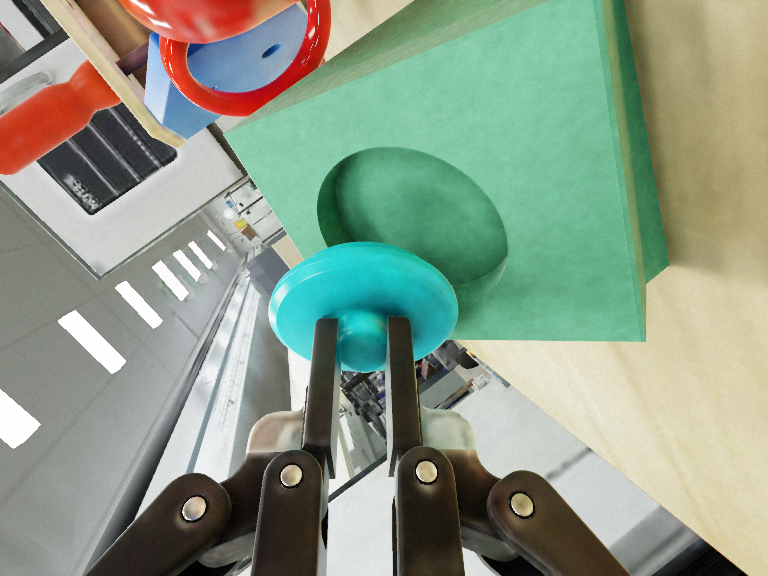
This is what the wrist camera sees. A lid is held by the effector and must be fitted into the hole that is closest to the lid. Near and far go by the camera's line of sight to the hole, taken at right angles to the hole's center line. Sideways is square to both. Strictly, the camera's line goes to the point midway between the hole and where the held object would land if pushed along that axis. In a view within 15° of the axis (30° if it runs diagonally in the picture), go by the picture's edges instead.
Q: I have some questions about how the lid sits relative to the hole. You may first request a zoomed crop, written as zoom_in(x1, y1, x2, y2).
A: zoom_in(260, 100, 600, 440)
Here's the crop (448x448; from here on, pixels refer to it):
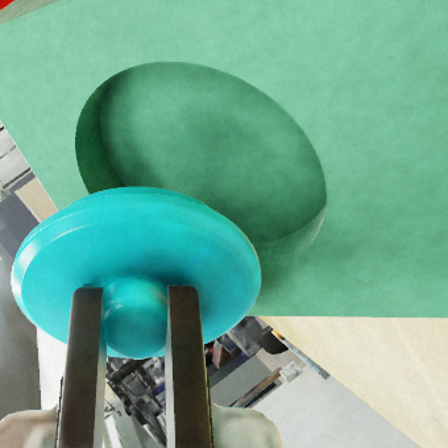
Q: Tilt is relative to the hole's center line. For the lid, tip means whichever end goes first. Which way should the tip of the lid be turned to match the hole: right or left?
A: Right
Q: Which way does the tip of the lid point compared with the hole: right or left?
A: Left
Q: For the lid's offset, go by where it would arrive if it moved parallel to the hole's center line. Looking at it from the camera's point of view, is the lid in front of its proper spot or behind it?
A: behind
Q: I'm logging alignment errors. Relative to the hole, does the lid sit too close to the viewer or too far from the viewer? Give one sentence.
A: It sits too far from the viewer.
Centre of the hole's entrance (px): [191, 184]
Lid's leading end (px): [138, 258]
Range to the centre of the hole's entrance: 13.1 cm
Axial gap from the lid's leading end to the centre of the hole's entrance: 10.1 mm
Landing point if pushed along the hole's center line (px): [154, 231]
